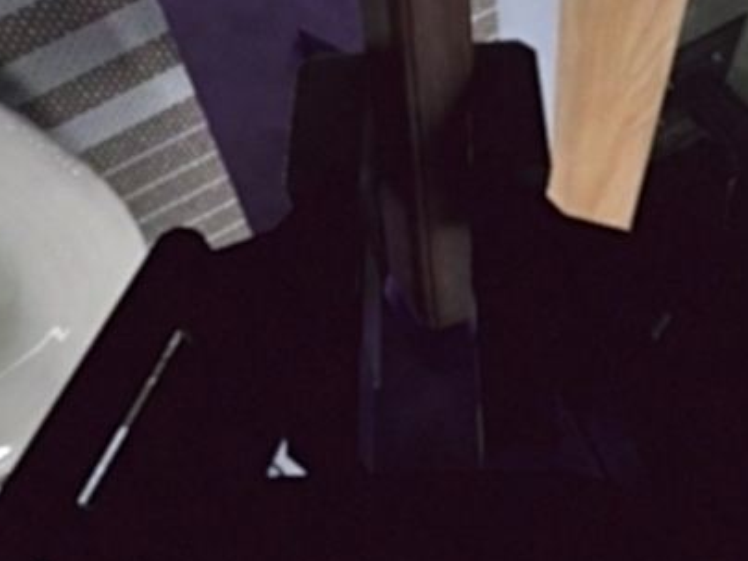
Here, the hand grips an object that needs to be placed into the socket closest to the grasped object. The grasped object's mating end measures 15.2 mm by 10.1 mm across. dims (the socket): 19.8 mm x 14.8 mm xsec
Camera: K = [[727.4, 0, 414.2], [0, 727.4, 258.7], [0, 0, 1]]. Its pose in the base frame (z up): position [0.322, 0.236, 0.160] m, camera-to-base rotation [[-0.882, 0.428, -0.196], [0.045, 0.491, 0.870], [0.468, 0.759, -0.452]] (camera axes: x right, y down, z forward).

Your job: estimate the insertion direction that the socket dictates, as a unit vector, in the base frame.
[0.00, 1.00, 0.00]

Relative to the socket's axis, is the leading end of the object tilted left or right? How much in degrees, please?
Right, 1.2°

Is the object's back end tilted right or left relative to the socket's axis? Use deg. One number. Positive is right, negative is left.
-1.2

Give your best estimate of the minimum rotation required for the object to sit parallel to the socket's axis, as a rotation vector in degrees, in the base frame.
[-20, 0, 9]

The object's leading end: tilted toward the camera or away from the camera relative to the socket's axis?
Toward

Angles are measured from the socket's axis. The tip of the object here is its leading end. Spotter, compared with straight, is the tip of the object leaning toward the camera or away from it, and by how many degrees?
Toward the camera, 21.9°

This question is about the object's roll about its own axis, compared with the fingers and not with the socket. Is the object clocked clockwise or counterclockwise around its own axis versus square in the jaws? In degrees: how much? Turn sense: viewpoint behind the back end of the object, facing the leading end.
Counterclockwise, 24.3°

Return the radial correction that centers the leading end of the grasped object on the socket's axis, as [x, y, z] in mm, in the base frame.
[-1.6, 0.0, 0.5]

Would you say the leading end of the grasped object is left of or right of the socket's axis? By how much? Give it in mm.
Left, 1.6 mm

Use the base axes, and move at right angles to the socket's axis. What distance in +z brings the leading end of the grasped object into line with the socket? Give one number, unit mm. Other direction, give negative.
0.5

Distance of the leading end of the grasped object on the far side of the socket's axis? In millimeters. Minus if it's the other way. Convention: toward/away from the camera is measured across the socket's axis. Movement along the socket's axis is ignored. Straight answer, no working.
-0.3
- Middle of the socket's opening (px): (445, 308)
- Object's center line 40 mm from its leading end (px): (417, 49)
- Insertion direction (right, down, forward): [0.05, 0.49, 0.87]
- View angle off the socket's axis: 25.5°
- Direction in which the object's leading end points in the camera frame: [0.07, 0.78, 0.62]
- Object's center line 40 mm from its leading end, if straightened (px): (426, 133)
